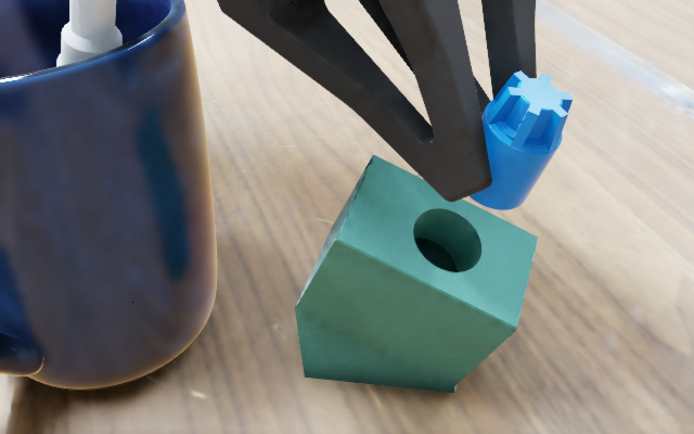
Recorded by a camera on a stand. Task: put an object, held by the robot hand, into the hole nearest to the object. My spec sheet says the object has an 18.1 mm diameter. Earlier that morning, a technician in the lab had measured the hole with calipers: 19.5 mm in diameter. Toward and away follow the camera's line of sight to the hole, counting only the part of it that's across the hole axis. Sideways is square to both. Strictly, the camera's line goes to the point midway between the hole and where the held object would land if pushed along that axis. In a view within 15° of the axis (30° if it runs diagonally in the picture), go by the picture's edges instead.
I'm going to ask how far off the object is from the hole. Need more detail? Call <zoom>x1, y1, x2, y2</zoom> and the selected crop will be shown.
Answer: <zoom>370, 20, 690, 340</zoom>
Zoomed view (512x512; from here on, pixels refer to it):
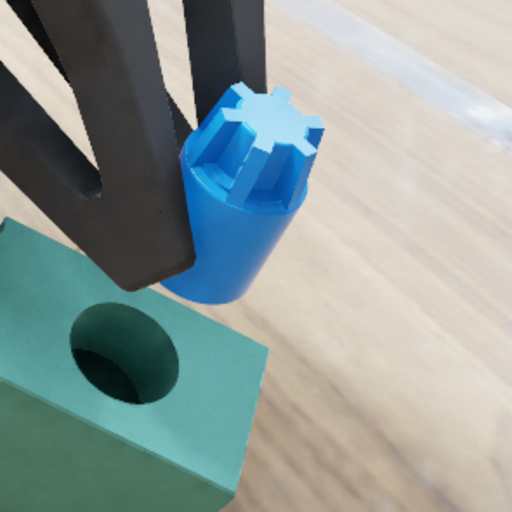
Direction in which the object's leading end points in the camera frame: [-0.23, 0.63, 0.74]
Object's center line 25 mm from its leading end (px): (262, 138)
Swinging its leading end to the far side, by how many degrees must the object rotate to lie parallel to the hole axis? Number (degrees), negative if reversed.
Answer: 2
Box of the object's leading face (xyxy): [138, 216, 252, 306]
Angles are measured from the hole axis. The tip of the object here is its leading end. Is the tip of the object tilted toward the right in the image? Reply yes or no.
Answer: yes
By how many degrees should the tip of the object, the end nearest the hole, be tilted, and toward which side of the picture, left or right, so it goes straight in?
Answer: 7° to the left
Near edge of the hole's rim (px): (96, 388)
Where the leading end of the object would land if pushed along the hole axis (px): (125, 348)
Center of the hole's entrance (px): (125, 352)
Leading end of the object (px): (195, 260)
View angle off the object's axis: 48°
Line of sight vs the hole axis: 41°
